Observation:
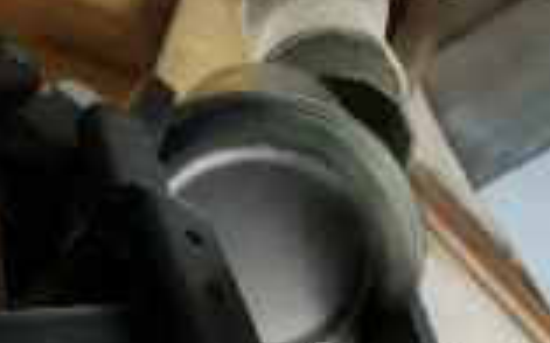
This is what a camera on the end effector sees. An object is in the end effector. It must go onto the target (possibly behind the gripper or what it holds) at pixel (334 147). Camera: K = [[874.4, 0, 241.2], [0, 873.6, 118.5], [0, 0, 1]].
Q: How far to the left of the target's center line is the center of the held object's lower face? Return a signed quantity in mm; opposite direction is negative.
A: 20

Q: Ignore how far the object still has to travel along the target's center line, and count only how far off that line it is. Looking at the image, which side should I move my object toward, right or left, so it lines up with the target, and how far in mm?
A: Right, 20 mm

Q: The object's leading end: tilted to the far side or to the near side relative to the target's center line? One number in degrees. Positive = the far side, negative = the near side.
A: 3.8

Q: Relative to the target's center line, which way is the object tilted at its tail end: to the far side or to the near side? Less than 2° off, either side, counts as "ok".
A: Near side

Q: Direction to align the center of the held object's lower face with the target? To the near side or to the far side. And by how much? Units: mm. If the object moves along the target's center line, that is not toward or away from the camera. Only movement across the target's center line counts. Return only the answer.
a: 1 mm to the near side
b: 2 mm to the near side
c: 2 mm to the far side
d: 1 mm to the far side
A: c

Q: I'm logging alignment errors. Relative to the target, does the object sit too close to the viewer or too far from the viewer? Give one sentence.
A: It sits too close to the viewer.

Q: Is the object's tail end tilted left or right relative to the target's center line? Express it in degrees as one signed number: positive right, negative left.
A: 0.7

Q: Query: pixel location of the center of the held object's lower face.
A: (258, 153)

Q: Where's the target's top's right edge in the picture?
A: (416, 143)

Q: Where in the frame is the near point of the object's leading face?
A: (251, 59)

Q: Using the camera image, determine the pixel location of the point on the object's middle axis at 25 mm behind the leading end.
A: (256, 190)

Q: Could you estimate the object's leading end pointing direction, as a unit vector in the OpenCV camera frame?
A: [0.03, -0.30, 0.95]

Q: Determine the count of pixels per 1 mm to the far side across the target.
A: 3.5

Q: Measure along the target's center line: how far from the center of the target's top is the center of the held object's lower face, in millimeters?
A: 7 mm

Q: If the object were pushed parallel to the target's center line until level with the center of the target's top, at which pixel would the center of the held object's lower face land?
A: (258, 142)
